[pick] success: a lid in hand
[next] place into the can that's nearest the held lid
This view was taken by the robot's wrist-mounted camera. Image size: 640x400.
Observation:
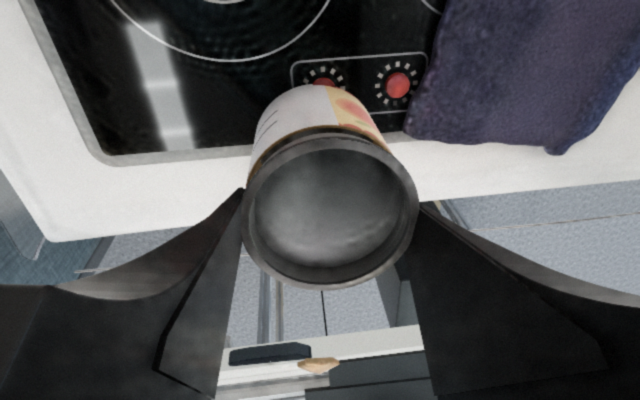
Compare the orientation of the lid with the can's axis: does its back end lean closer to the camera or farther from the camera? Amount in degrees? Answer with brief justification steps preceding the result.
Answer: If it were straight, the lid would be seen about 37° from end-on
It's seen about 32° from end-on
Its back end leans 37 - 32 = 5° closer to the camera, so its leading end points farther from the camera
So: 5° closer
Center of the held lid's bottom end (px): (327, 206)
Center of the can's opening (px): (325, 198)
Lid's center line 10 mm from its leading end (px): (330, 220)
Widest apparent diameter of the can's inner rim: 152 px
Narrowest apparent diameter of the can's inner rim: 125 px
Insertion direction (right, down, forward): [-0.10, -0.57, 0.82]
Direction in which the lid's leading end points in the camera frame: [-0.09, -0.50, 0.86]
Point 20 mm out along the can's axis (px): (331, 229)
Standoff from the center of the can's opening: 7.1 mm
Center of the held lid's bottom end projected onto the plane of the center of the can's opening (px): (325, 196)
